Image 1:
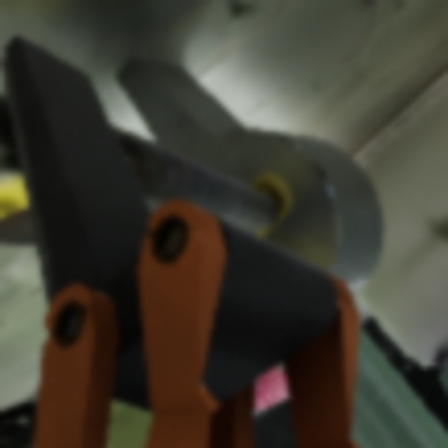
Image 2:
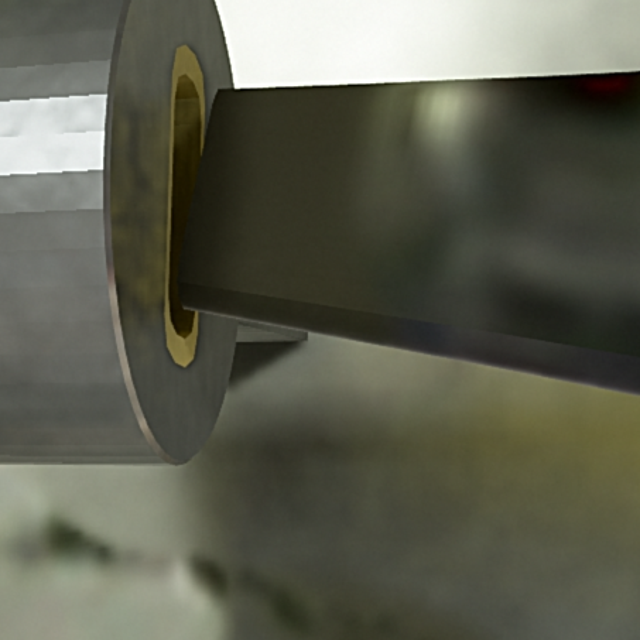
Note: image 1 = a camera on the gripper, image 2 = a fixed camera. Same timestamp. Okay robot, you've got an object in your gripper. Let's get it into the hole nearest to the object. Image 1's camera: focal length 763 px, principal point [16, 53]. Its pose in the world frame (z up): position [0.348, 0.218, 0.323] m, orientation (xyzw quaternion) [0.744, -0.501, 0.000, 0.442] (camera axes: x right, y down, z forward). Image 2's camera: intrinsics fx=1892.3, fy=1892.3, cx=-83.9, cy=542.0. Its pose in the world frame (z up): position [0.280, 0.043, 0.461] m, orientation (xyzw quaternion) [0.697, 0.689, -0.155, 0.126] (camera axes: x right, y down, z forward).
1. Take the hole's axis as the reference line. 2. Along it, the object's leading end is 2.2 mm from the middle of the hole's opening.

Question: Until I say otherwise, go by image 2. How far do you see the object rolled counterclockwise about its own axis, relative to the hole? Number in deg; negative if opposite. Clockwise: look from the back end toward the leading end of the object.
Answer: -16
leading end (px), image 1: [241, 222]
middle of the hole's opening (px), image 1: [246, 221]
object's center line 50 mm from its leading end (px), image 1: [160, 207]
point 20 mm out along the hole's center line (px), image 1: [214, 221]
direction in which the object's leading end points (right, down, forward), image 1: [0.68, 0.24, 0.69]
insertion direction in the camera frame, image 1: [0.72, 0.14, 0.68]
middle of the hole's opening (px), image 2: [185, 207]
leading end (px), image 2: [203, 199]
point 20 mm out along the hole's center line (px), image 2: [350, 199]
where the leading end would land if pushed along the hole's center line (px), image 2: [185, 200]
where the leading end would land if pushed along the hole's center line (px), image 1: [244, 222]
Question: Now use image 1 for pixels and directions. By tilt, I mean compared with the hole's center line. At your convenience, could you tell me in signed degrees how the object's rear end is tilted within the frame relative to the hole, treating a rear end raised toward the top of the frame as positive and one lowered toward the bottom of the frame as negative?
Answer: +6°
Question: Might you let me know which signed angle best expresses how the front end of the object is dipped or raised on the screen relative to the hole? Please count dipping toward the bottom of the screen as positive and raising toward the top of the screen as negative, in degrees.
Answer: +6°
